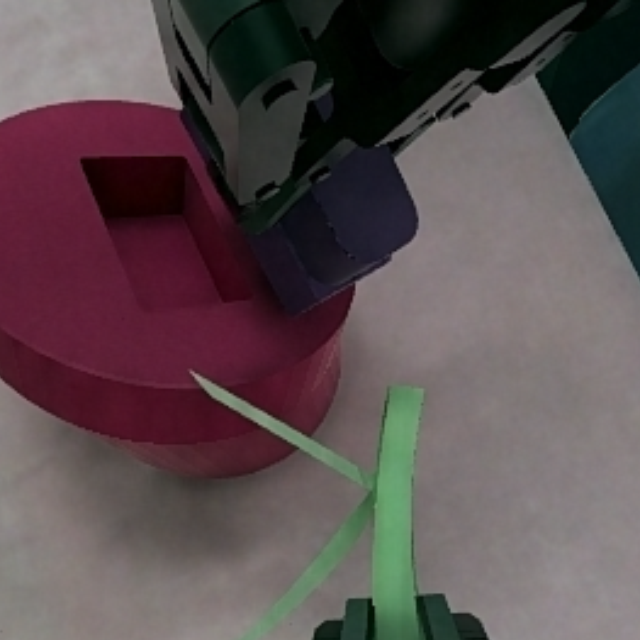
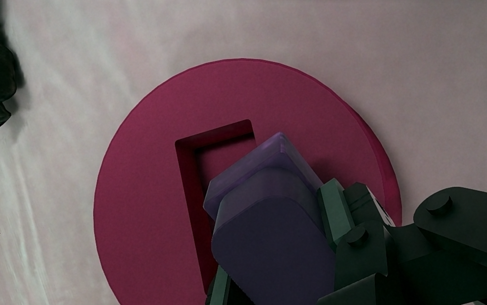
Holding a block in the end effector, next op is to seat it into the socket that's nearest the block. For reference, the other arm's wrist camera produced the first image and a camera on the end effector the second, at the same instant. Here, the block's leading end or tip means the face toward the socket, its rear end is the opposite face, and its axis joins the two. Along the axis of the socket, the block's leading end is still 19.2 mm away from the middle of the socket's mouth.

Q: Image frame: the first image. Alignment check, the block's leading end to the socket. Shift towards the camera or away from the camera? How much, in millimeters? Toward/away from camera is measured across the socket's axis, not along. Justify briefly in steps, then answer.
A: The first image: leading end at (277, 201), socket at (165, 227)
The second image: leading end at (298, 223), socket at (228, 205)
Let g be the gap along the axis, d the offset away from the first image's camera, and s the offset to the right in the first image
s ≈ 32.5 mm
In the first image it looks 12.2 mm out along the axis: 0.77 g + 0.63 d - 0.06 s = 12.2
In the second image it looks 2.9 mm across the axis (down is positive): -1.0 d + 0.05 s = 2.9
Solving: g = 19.4 mm, d = -1.3 mm
So: away, 1.3 mm

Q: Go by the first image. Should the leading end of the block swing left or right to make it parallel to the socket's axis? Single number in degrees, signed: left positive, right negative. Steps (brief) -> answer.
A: Leading end at (277, 201)
10 mm back along its center line: (291, 188)
If it were straight, that would be at (283, 171)
The difference has a component of 9.3 px right
At about 3.51 px/mm, that's 9.3 / 3.51 = 2.6 mm
Its rear end leans asin(2.6 / 10) = 15° that way, so its leading end points left
So: -15

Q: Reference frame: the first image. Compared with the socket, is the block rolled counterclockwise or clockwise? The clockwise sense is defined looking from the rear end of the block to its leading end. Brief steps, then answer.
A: Across its leading end, its midline runs from (221, 96) to (328, 297)
Matched to the socket, that would run from (254, 92) to (299, 306)
So it's rolled about 20° counterclockwise
So: counterclockwise

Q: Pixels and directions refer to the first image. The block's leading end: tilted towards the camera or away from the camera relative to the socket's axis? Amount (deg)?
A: away, 27°
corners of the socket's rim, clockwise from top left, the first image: (77, 157), (185, 155), (254, 299), (141, 312)
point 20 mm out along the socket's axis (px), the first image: (167, 169)
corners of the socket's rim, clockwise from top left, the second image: (173, 140), (250, 118), (288, 278), (205, 296)
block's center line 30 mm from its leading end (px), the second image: (304, 272)
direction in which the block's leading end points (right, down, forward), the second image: [0.05, -0.34, 0.94]
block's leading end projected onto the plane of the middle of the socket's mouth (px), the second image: (305, 223)
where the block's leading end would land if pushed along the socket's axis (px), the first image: (267, 252)

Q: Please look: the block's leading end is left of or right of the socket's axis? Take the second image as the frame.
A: right

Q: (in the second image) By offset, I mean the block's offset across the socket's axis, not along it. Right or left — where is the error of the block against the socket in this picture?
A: Right

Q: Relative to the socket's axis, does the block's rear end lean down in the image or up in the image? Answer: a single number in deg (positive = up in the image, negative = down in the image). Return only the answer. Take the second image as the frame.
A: -28
